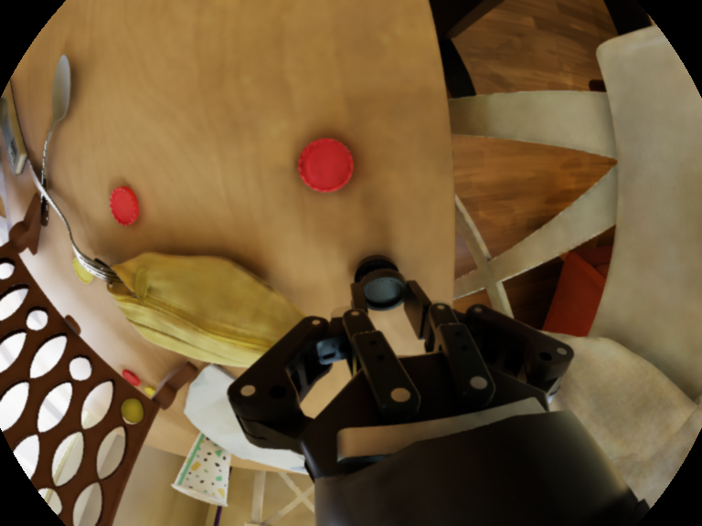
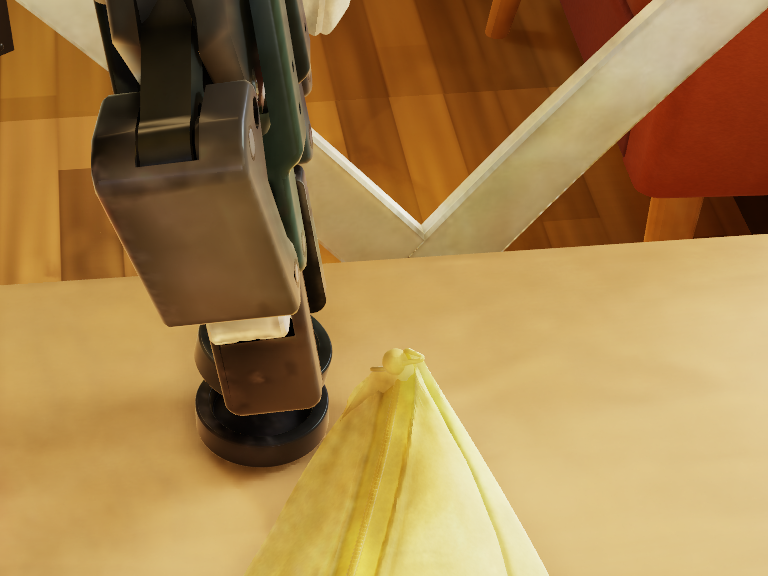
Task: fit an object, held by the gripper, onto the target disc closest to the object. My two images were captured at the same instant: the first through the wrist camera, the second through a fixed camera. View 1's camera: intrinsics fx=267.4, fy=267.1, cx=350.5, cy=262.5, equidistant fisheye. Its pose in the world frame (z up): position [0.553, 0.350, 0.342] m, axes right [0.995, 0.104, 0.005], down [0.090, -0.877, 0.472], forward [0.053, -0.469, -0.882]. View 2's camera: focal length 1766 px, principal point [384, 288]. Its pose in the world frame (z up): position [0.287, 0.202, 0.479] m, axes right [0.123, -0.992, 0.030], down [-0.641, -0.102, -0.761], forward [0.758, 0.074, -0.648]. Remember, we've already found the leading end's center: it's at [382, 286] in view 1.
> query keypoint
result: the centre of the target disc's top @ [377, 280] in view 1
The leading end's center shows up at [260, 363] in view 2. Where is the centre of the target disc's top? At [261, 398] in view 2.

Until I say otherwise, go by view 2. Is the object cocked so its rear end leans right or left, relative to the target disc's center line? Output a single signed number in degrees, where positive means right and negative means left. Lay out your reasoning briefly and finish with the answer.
Leading end at [260, 363]
10 mm back along its center line: [268, 331]
If it were straight, that would be at [259, 331]
The difference has a component of 8.5 px right
At about 4.37 px/mm, that's 8.5 / 4.37 = 1.9 mm
Its rear end leans asin(1.9 / 10) = 11° that way, so its leading end points left
Answer: +11

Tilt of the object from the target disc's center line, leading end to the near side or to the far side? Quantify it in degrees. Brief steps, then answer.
Leading end at [260, 363]
10 mm back along its center line: [268, 331]
If it were straight, that would be at [259, 331]
The difference has a component of 0.3 px to the far side
At about 2.91 px/mm, that's 0.3 / 2.91 = 0.1 mm
Its rear end leans asin(0.1 / 10) = 1° that way, so its leading end points to the near side
Answer: near side, 1 deg

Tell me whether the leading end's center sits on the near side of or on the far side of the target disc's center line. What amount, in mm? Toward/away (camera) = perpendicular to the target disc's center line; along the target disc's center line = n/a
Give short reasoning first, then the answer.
View 2: leading end at [260, 363], target disc at [261, 398]
View 1: leading end at [382, 286], target disc at [377, 280]
Let g be the gap along the axis, d the offset away from view 2's camera, and s the offset to the right in view 2
s ≈ -0.2 mm
In view 2 it looks 8.2 mm out along the axis: 0.72 g + 0.7 d = 8.2
In view 1 it looks 2.6 mm across the axis (right is positive): 0.99 d - 0.11 s = 2.6
Solving: g = 8.9 mm, d = 2.6 mm
Answer: far side, 2.6 mm

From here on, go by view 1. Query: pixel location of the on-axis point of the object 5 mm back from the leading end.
[383, 292]

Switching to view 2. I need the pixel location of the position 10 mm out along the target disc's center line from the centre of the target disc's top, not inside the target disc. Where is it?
[261, 367]

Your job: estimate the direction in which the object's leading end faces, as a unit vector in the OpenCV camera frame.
[-0.22, 0.76, 0.61]

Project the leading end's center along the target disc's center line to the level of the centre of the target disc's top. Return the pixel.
[261, 390]

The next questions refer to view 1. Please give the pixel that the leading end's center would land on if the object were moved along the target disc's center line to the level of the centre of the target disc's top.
[381, 279]
